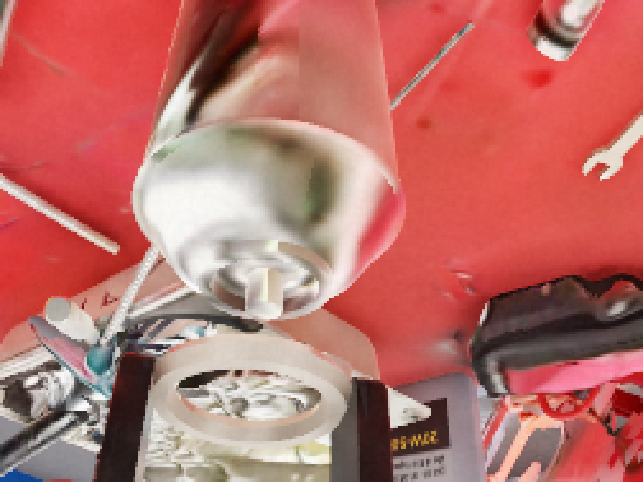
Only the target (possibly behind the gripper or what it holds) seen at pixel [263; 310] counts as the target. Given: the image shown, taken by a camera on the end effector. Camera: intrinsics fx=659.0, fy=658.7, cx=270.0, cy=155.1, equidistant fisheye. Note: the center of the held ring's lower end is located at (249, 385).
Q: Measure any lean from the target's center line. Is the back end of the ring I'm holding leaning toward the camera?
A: Yes.
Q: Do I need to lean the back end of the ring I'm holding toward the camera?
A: No.
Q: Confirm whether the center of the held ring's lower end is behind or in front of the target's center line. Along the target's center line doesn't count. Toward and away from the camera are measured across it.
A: In front
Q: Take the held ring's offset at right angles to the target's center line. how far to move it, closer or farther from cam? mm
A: farther, 2.5 mm
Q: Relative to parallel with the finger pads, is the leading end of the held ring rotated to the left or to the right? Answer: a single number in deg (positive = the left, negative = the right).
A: 0
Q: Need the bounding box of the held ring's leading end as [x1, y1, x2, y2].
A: [150, 330, 349, 427]
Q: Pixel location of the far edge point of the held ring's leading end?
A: (247, 427)
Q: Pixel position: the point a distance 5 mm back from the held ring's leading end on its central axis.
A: (248, 407)
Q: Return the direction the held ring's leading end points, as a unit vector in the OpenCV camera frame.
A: [0.05, -0.65, 0.76]
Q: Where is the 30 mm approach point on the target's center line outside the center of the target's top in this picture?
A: (256, 442)
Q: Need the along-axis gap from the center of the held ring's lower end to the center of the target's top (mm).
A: 18.8
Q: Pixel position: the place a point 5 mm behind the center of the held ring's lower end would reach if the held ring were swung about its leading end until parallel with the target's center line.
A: (248, 408)
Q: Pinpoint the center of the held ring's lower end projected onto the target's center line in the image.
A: (259, 390)
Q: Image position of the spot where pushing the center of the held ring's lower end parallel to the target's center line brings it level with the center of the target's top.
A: (254, 304)
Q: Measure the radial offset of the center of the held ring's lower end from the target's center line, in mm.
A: 3.2
